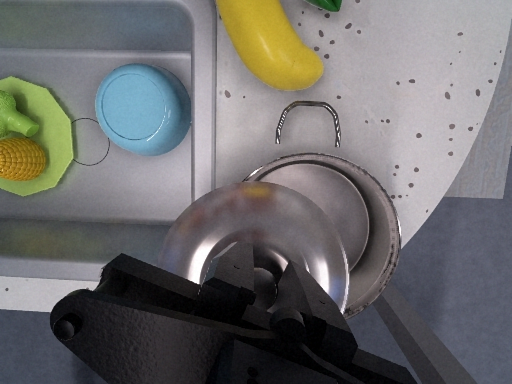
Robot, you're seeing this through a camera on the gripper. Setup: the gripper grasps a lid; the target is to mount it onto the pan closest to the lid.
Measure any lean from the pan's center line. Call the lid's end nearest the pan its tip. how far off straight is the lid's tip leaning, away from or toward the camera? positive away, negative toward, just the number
+11°

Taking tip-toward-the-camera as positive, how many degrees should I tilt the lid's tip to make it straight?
11 degrees

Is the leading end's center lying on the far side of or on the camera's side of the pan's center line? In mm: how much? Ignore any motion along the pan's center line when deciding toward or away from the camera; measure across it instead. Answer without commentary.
Far side, 11 mm

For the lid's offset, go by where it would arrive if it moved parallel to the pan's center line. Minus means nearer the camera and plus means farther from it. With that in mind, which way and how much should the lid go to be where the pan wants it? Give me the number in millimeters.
-11 mm

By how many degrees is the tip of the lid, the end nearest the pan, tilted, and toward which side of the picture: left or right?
7° to the left
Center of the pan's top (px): (307, 244)
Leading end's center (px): (254, 277)
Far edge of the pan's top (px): (312, 328)
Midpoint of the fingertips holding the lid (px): (259, 276)
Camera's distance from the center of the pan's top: 16.7 cm
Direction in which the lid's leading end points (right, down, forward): [-0.05, 0.05, 1.00]
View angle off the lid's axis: 14°
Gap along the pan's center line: 13 mm
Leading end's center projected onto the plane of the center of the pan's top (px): (255, 267)
